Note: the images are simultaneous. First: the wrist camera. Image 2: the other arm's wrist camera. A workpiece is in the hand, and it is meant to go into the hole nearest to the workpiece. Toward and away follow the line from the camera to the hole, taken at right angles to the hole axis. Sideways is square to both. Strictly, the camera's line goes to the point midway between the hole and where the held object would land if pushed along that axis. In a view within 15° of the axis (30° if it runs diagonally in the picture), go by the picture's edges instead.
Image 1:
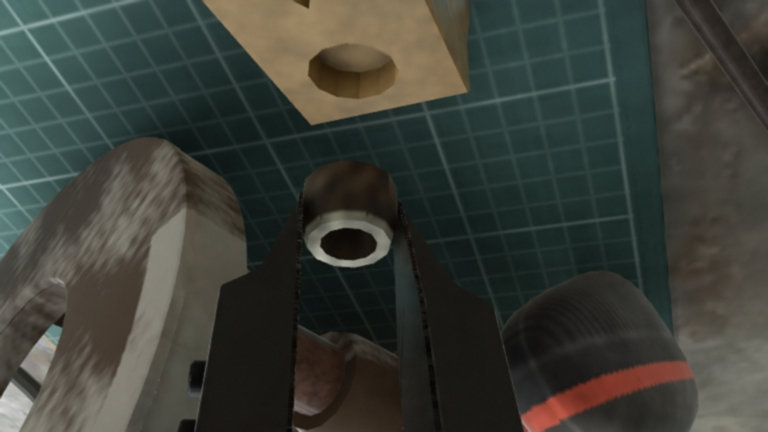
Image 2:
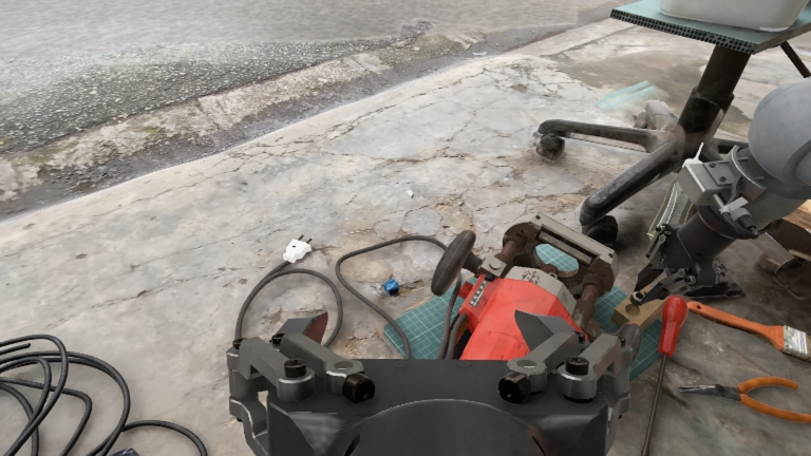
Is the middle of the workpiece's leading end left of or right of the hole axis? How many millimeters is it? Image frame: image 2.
Right, 2.4 mm
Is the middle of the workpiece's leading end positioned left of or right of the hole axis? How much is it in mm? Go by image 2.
Right, 2.4 mm
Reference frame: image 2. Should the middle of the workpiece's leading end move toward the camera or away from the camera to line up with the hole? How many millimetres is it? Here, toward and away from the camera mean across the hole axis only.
Toward, 1.7 mm
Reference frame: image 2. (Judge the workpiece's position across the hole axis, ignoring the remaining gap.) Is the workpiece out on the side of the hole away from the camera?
Yes
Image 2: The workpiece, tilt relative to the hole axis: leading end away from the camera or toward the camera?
Toward
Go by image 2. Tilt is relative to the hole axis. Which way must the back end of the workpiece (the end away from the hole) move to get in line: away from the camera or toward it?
Toward it
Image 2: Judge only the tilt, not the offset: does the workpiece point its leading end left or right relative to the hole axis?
Left
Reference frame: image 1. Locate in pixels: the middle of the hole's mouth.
(353, 72)
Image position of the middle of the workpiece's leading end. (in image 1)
(349, 191)
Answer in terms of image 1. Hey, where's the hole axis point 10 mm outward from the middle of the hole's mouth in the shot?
(351, 110)
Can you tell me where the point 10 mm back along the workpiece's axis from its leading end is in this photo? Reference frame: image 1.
(349, 231)
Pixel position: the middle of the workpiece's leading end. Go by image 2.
(636, 300)
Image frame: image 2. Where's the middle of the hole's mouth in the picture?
(632, 309)
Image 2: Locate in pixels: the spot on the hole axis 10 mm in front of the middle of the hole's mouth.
(633, 307)
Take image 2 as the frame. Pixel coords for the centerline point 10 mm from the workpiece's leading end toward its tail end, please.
(638, 296)
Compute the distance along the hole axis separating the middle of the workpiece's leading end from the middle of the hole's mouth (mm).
31.2 mm
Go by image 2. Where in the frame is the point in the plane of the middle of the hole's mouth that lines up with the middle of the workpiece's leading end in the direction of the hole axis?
(634, 309)
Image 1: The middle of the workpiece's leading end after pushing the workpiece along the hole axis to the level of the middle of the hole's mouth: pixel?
(353, 64)
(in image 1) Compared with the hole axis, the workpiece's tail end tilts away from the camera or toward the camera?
Toward
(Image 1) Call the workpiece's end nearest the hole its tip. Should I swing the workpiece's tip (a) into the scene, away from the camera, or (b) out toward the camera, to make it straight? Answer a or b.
b
